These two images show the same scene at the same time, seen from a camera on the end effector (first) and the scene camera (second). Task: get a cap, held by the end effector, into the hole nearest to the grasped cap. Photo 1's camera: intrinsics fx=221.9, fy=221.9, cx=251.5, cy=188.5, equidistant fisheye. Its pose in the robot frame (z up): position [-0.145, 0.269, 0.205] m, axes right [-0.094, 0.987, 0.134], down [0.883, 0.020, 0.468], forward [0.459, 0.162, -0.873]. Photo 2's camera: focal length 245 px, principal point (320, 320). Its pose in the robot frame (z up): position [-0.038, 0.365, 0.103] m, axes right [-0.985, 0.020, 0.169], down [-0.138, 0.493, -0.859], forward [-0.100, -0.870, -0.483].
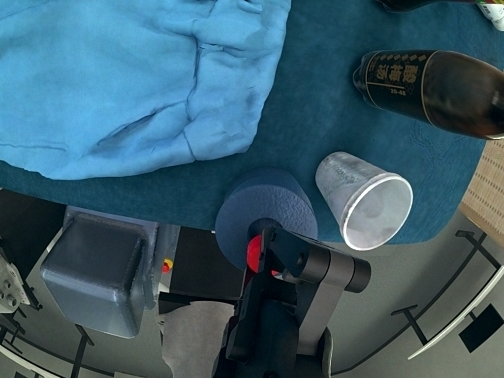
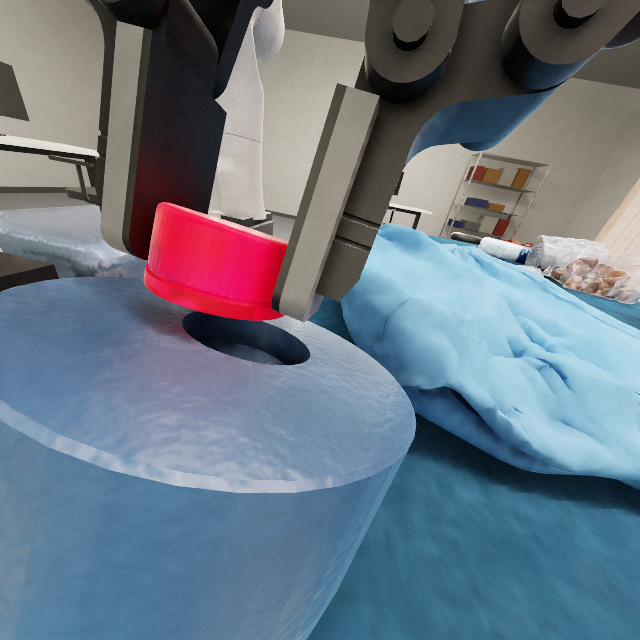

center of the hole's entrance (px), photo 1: (265, 235)
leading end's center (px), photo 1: (266, 250)
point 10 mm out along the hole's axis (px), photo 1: (264, 241)
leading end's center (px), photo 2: (223, 293)
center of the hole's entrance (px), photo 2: (251, 334)
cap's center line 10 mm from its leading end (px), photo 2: (232, 253)
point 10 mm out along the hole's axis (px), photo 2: (262, 298)
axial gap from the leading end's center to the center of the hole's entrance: 8.5 mm
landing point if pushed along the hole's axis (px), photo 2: (214, 326)
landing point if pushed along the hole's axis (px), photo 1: (267, 245)
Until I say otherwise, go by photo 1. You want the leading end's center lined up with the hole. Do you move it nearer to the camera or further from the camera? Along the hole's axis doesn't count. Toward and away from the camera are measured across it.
nearer
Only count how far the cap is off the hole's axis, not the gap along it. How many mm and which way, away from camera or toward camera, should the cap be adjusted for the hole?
8.9 mm toward the camera.
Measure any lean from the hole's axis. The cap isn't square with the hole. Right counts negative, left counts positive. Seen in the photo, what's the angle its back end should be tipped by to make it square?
5°
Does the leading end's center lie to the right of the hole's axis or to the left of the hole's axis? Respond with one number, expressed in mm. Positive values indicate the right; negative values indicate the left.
+2.7
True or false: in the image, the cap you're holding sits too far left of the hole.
False
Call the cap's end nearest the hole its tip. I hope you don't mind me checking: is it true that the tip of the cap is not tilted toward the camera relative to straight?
No
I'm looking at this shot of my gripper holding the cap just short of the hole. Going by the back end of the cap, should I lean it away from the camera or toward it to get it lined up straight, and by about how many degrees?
Toward the camera, 2°
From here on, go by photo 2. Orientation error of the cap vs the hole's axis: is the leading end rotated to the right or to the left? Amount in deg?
right, 3°
